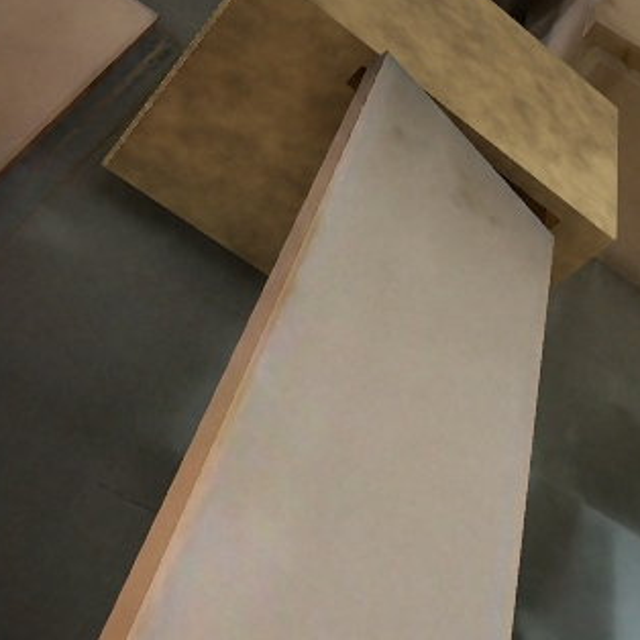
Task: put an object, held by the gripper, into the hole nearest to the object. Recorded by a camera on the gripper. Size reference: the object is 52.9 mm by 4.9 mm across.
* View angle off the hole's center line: 34°
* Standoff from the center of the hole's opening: 2.5 mm
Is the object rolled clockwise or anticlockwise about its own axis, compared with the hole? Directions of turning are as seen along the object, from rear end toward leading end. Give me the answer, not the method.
Clockwise
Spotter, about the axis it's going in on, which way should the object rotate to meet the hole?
Counterclockwise
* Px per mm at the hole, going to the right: 4.8
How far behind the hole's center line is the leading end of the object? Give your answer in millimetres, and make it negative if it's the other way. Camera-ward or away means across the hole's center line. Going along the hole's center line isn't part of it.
-2.6
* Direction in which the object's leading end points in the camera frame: [0.10, -0.56, 0.82]
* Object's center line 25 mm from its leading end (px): [449, 220]
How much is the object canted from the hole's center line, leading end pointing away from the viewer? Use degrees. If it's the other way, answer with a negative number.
+3
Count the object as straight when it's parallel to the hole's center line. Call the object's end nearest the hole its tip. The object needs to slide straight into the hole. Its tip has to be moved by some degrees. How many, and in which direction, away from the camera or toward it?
3 degrees, toward the camera.
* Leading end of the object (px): [466, 152]
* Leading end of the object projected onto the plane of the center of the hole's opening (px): [468, 146]
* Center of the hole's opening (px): [457, 154]
